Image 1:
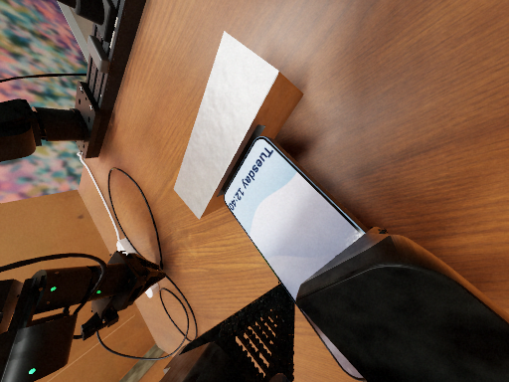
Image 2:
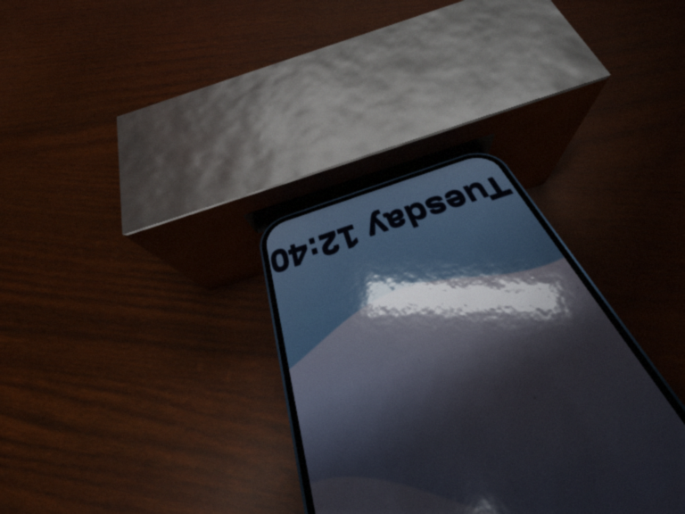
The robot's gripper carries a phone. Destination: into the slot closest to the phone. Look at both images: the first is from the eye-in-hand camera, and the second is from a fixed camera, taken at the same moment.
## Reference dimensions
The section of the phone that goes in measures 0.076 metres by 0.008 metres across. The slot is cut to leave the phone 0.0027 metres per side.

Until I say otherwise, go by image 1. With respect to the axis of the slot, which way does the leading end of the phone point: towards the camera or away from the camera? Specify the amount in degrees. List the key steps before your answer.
If it were straight, the phone would be seen about 69° from end-on
It's seen about 60° from end-on
Its back end leans 69 - 60 = 9° towards the camera, so its leading end points away from the camera
Answer: away, 9°
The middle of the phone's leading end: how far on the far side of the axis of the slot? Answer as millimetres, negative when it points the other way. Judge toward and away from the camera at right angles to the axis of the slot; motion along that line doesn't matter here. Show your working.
Image 1: leading end at (240, 169), slot at (238, 165)
Image 2: leading end at (374, 193), slot at (369, 186)
Let g be the gap along the axis, d the offset away from image 1's camera, and s the offset downward in image 1
s ≈ 0.7 mm
In image 1 it looks 3.4 mm out along the axis: 0.92 g + 0.39 d = 3.4
In image 2 it looks 0.7 mm across the axis (right is positive): -0.62 d - 0.78 s = 0.7
Solving: g = 4.5 mm, d = -2.0 mm
Answer: -2.0
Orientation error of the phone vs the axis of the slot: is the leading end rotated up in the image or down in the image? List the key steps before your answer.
Leading end at (240, 169)
50 mm back along its center line: (276, 213)
If it were straight, that would be at (281, 209)
The difference has a component of 5.3 px down in the image
At about 1.26 px/mm, that's 5.3 / 1.26 = 4.2 mm
Its back end leans asin(4.2 / 50) = 5° that way, so its leading end points up in the image
Answer: up
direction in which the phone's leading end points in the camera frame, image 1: [-0.59, -0.72, 0.35]
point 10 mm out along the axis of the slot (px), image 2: (379, 211)
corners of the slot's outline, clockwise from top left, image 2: (242, 215), (495, 132), (486, 159), (257, 233)
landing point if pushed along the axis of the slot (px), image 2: (370, 182)
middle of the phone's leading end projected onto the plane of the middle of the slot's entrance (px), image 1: (236, 165)
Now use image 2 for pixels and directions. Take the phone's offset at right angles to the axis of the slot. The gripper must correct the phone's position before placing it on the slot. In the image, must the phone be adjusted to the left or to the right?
To the left
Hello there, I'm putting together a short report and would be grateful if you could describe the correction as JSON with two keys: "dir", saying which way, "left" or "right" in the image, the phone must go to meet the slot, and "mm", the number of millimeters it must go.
{"dir": "left", "mm": 0.7}
